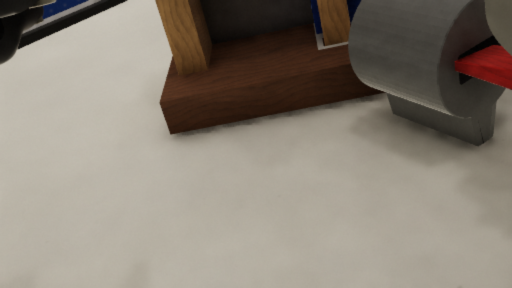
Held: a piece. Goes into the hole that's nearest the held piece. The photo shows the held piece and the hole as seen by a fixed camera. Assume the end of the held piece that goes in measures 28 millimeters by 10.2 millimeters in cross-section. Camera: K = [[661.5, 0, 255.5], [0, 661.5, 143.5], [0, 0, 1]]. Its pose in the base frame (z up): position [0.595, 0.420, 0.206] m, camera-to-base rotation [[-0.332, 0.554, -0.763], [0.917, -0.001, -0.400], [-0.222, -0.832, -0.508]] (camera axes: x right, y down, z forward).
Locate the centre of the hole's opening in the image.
x=482, y=56

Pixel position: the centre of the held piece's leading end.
x=473, y=57

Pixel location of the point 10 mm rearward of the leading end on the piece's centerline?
x=491, y=61

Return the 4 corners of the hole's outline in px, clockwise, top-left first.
x=457, y=56, x=503, y=28, x=504, y=57, x=459, y=85

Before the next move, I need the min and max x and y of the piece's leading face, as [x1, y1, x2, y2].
[453, 44, 492, 70]

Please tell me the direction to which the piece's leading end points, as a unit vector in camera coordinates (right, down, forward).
[-0.56, -0.29, 0.78]

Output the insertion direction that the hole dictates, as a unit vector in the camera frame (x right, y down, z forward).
[-0.57, -0.31, 0.76]

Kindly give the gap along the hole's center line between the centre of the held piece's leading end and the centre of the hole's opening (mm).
0.6

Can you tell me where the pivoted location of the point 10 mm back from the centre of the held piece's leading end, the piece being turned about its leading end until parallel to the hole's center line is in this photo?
x=491, y=62

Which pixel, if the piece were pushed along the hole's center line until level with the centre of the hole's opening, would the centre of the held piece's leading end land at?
x=472, y=57

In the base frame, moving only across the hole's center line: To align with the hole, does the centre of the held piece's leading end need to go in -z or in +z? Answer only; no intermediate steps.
-z

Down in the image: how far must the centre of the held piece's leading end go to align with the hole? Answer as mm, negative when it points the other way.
-1.2

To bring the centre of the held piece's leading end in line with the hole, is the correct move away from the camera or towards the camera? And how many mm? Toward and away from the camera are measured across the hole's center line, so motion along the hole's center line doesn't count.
7.1 mm away

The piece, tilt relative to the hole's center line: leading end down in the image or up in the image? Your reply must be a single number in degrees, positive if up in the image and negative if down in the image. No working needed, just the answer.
-1

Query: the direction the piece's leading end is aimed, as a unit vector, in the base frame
[-0.56, -0.82, -0.03]

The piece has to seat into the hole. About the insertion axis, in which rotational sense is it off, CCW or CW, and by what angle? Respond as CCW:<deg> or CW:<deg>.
CW:8

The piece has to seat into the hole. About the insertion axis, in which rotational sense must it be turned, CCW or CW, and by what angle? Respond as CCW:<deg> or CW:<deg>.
CCW:8

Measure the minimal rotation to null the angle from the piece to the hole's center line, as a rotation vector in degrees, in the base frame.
[-1, 1, 0]

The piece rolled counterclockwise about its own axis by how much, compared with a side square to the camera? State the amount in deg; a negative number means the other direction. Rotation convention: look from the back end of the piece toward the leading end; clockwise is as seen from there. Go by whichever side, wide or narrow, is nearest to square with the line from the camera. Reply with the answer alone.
25
